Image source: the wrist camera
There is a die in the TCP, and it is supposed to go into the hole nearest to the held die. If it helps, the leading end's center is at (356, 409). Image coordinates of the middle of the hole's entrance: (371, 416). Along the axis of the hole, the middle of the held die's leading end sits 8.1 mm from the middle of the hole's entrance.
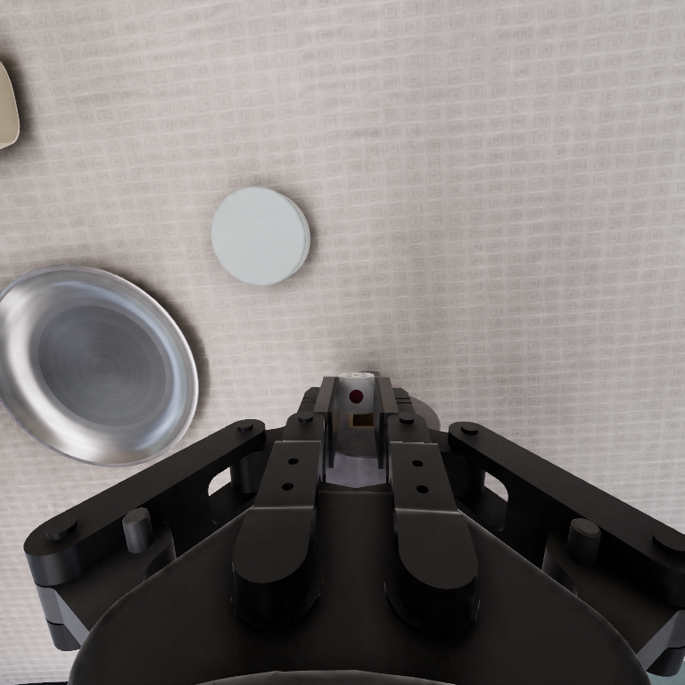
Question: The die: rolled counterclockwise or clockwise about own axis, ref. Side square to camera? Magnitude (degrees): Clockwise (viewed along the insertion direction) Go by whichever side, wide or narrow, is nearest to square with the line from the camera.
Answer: 1° clockwise
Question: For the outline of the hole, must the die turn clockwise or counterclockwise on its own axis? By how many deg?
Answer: 0°
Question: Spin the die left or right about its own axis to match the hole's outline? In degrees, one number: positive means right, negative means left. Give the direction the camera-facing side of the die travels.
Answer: 0
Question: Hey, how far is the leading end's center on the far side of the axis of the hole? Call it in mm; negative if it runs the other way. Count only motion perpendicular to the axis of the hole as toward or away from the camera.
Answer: -8
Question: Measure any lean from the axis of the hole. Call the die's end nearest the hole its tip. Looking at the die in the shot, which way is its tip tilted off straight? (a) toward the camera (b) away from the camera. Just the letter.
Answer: a
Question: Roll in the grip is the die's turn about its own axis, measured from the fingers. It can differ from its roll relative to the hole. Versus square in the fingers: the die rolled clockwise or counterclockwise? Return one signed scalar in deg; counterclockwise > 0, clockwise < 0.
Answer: 0
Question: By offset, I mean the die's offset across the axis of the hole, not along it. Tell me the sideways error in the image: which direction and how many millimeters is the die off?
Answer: Left, 7 mm
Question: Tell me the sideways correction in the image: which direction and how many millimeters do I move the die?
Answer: Right, 7 mm
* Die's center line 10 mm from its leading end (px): (356, 388)
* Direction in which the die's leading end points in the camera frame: [0.01, 1.00, 0.08]
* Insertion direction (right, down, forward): [0.02, 0.96, 0.29]
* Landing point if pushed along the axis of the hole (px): (356, 425)
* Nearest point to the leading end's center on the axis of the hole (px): (371, 401)
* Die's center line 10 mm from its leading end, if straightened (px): (356, 390)
